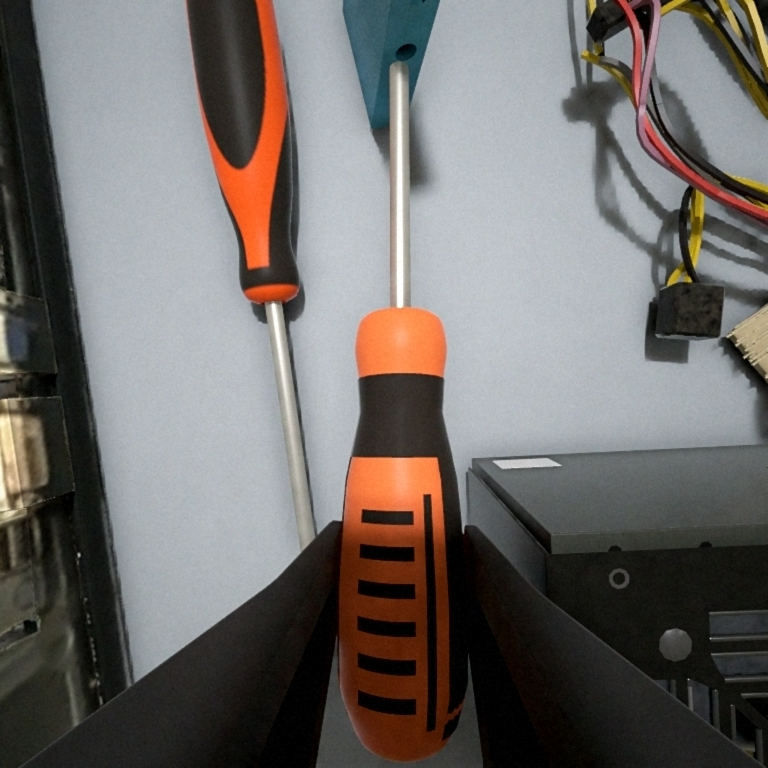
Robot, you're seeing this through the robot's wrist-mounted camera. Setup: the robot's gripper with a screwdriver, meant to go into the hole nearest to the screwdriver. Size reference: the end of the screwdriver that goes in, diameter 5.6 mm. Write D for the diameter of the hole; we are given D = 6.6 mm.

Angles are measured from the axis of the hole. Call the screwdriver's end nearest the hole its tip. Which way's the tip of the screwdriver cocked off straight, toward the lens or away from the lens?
Away

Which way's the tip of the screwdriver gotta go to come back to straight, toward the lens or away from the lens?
Toward

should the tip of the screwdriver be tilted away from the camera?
no

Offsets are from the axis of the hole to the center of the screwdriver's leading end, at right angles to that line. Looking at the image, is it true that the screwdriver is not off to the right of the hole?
Yes

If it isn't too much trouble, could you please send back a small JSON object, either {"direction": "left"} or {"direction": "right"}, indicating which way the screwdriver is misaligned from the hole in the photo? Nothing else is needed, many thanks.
{"direction": "left"}

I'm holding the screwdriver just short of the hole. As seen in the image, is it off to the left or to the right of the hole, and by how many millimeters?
To the left, 3 mm

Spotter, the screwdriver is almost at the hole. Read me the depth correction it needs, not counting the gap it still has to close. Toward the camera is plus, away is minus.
-2 mm

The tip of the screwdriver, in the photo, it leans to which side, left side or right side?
right
